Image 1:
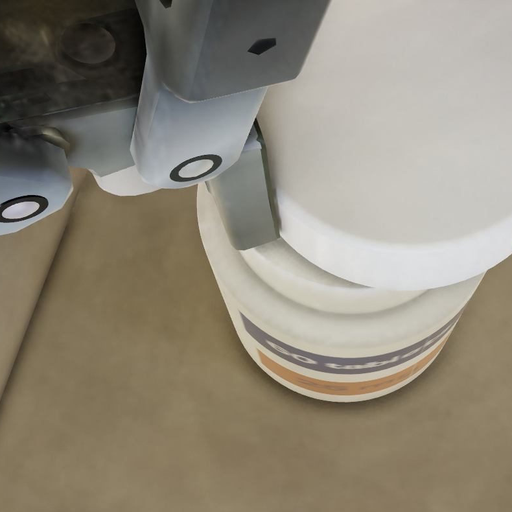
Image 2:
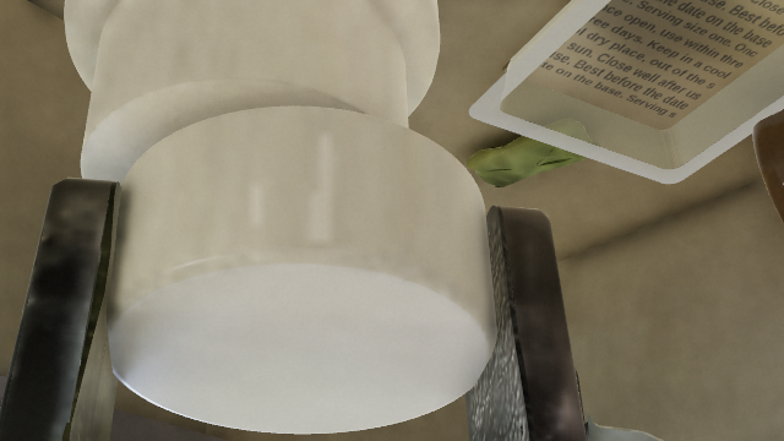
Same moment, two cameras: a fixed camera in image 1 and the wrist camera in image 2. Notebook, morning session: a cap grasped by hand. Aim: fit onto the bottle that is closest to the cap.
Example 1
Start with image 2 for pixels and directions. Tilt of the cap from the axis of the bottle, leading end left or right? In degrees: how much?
0 deg
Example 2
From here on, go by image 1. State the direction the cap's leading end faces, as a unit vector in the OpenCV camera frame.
[0.15, 0.28, 0.95]
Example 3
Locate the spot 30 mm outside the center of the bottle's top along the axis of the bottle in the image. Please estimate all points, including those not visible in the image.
(355, 75)
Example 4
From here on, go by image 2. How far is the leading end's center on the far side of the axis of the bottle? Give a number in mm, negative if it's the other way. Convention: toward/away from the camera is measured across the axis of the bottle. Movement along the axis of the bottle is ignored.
1.6
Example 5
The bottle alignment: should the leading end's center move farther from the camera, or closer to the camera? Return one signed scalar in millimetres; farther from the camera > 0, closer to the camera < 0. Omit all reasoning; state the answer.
-1.6
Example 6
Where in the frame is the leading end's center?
(305, 226)
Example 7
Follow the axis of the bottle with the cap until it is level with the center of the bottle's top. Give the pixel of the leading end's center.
(305, 197)
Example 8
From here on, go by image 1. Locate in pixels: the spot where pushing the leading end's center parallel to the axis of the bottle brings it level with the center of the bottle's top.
(398, 149)
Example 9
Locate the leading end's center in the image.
(400, 139)
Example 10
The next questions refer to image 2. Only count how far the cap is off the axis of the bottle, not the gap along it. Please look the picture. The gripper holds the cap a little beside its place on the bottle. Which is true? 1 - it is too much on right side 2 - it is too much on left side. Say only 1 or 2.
1
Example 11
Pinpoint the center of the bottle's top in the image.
(251, 188)
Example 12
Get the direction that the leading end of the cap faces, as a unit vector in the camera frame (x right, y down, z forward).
[-0.03, -0.83, 0.56]
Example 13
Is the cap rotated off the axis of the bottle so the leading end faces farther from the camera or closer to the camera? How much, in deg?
farther, 2 deg
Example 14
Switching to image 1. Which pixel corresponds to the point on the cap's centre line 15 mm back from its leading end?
(404, 96)
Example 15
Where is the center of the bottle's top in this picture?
(350, 156)
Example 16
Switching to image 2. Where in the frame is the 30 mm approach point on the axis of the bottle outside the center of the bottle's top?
(238, 418)
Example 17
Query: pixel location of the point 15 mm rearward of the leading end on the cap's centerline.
(302, 333)
